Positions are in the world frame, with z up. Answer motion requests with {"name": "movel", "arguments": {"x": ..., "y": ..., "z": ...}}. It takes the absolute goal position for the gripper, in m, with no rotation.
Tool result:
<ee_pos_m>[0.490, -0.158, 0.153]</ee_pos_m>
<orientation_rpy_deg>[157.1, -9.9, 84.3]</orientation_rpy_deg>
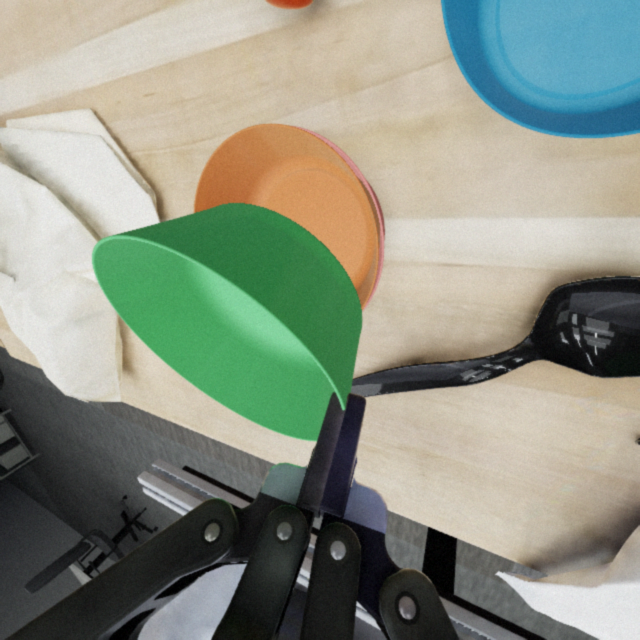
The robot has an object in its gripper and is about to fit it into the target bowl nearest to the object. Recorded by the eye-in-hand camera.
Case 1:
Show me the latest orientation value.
[157.1, -9.9, 84.3]
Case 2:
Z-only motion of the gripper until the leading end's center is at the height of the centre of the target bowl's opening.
{"name": "movel", "arguments": {"x": 0.490, "y": -0.158, "z": 0.133}}
